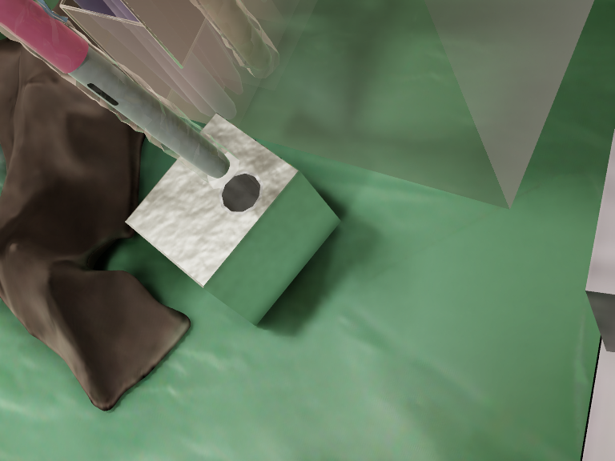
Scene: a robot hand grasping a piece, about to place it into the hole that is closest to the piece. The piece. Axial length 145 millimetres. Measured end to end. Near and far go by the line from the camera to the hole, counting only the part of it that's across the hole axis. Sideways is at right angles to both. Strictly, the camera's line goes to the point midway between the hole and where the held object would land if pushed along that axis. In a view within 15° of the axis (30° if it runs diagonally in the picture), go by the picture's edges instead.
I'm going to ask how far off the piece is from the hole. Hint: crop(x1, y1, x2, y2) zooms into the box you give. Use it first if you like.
crop(110, 50, 330, 270)
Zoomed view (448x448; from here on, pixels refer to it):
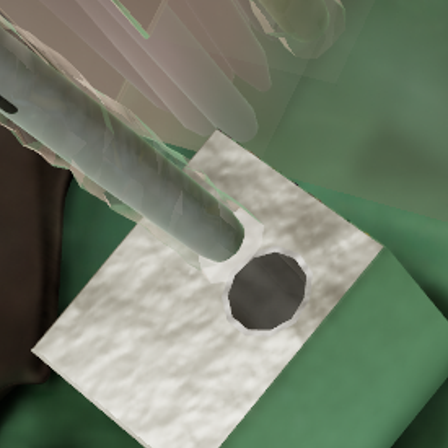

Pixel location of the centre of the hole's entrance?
(267, 291)

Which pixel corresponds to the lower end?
(230, 245)

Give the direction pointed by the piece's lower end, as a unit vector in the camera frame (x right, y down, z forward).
[0.57, 0.43, 0.70]

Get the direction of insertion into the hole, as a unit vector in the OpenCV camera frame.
[0.34, 0.36, 0.87]

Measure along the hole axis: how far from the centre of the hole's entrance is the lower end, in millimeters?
24 mm

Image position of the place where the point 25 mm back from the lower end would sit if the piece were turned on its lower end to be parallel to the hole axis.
(174, 188)

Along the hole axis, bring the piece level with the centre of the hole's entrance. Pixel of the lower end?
(279, 294)

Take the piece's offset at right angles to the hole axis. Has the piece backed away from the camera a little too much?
No

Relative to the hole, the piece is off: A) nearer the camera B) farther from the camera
A

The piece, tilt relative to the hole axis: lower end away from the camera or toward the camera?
Toward

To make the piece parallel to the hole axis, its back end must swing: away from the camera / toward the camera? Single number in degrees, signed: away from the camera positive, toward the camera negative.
-16

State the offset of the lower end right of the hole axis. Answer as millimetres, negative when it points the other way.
+1

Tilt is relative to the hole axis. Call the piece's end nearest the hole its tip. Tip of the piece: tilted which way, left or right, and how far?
6° to the right
